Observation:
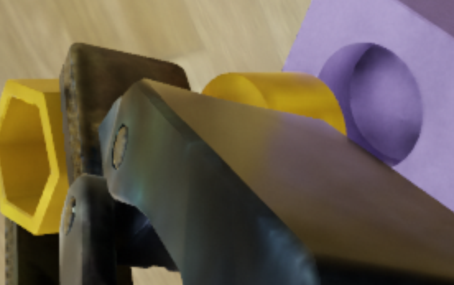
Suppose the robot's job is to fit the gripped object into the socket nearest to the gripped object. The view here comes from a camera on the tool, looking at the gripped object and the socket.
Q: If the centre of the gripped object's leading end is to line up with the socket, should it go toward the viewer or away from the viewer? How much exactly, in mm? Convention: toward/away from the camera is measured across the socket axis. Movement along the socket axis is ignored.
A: toward, 2.4 mm

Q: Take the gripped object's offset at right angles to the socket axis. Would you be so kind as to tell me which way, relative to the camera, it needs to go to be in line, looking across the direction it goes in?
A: Toward the camera

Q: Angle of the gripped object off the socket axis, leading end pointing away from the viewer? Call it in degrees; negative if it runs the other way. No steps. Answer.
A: -8

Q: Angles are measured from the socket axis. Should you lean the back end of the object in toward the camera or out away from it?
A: toward

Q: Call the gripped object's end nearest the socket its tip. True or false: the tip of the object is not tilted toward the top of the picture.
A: True

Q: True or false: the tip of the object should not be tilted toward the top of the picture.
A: False
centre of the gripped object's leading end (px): (301, 137)
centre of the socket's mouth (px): (366, 107)
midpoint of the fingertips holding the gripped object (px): (93, 138)
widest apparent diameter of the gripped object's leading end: 131 px
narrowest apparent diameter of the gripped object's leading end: 88 px
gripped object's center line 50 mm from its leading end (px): (100, 151)
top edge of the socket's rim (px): (350, 43)
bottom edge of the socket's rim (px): (381, 171)
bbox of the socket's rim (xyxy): [314, 42, 423, 171]
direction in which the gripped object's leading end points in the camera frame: [0.79, -0.03, 0.62]
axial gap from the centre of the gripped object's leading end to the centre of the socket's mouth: 22.6 mm
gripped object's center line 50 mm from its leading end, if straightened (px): (128, 180)
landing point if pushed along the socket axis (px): (361, 122)
